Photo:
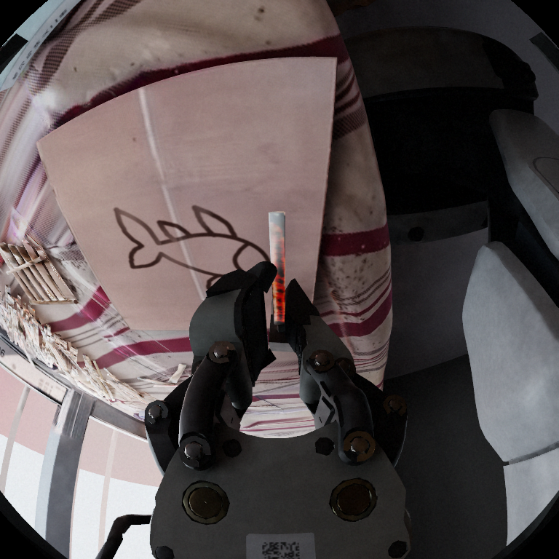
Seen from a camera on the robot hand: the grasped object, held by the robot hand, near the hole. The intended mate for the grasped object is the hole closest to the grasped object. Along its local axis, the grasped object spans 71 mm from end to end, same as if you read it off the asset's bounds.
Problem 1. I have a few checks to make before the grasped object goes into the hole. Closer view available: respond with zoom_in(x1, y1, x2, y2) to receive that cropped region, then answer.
zoom_in(220, 270, 320, 370)
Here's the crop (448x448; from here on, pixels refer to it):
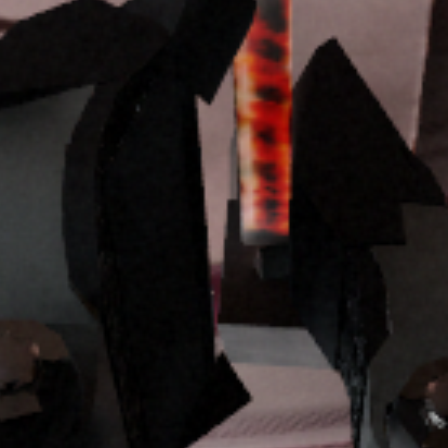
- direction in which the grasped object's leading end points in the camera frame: [0.02, 0.74, 0.68]
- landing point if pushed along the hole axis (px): (267, 245)
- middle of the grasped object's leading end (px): (266, 242)
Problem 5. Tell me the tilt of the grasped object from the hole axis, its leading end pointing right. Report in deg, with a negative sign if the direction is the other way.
-1.4
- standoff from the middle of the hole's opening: 1.5 mm
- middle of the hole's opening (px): (294, 261)
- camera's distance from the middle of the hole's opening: 14.8 cm
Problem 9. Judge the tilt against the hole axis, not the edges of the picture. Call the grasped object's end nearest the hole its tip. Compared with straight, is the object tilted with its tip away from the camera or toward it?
It's tilted with its tip toward the camera.
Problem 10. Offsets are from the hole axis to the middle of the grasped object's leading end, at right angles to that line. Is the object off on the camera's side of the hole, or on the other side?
the other side
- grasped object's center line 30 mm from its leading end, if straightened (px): (259, 157)
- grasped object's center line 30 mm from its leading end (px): (262, 77)
